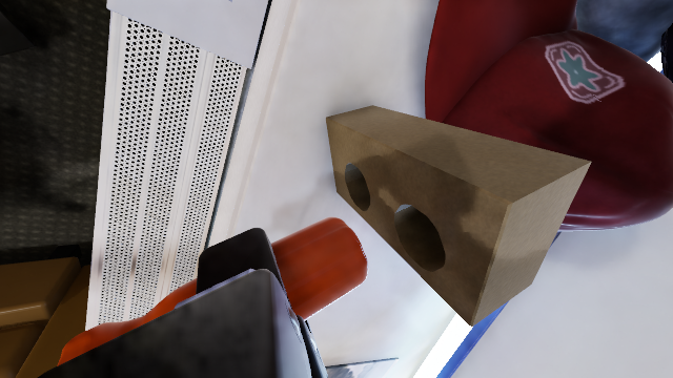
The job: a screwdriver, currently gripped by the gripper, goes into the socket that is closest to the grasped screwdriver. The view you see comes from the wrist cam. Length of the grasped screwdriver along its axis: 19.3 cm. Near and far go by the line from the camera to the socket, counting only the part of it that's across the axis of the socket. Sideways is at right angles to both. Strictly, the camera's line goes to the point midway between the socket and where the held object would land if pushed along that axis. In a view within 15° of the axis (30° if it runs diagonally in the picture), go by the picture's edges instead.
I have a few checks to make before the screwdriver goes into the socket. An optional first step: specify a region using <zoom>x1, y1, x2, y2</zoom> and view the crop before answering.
<zoom>210, 98, 490, 378</zoom>
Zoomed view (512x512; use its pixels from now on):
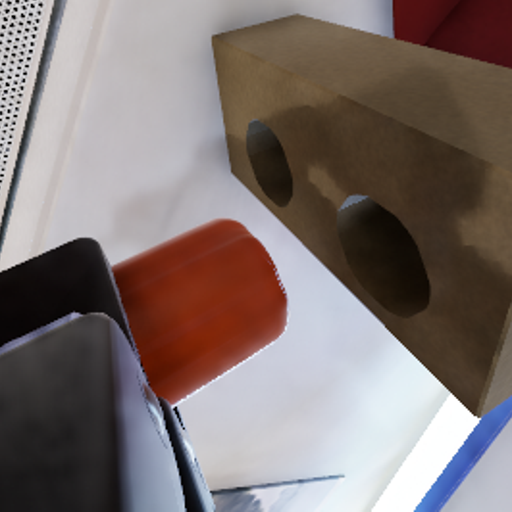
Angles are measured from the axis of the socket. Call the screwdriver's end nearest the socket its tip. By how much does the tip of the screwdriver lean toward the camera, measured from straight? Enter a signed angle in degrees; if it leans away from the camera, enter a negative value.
-2°
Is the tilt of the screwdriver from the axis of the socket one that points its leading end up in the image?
Yes
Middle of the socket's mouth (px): (377, 256)
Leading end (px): (260, 270)
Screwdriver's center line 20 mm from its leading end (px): (178, 314)
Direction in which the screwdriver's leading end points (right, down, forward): [0.86, -0.37, 0.35]
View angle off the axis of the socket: 59°
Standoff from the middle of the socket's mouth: 28 mm
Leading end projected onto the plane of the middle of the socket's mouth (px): (361, 223)
